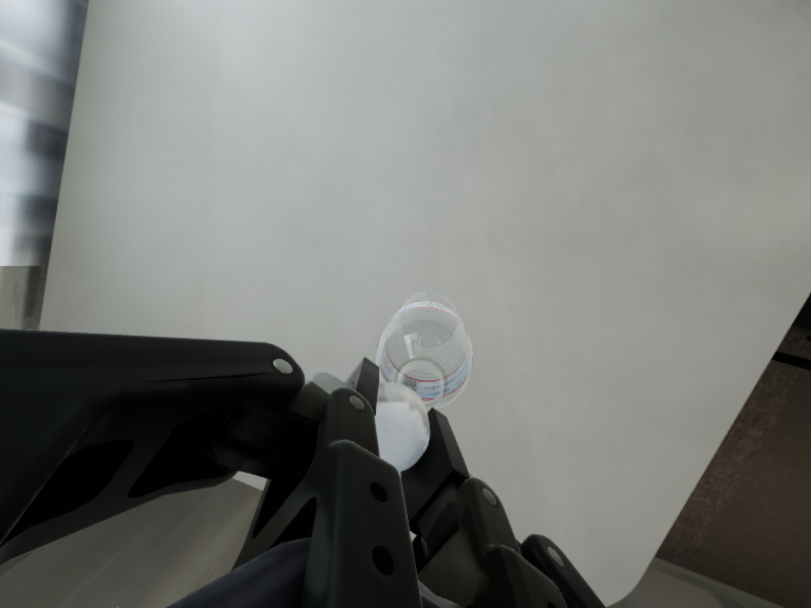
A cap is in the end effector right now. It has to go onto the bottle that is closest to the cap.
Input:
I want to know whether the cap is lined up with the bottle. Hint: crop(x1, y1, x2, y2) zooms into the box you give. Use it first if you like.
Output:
crop(300, 310, 500, 510)
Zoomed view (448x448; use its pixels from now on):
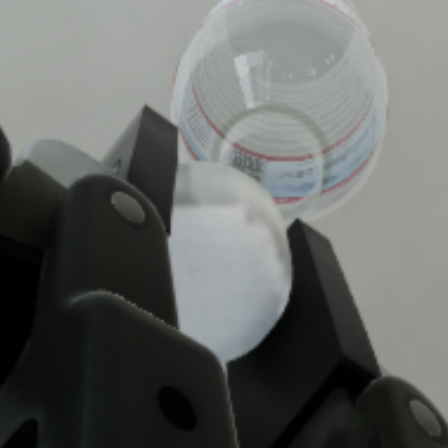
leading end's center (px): (197, 244)
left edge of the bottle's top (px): (217, 169)
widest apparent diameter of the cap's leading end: 178 px
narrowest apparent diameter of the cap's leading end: 165 px
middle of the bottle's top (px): (268, 181)
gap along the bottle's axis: 37.1 mm
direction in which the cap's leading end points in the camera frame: [-0.06, -0.14, 0.99]
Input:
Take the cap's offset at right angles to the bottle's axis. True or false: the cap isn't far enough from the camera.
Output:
True
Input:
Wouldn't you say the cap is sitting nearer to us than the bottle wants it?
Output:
Yes
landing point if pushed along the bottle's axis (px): (225, 155)
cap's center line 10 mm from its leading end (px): (198, 279)
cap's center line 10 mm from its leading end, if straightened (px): (187, 279)
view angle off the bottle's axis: 24 degrees
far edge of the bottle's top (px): (258, 230)
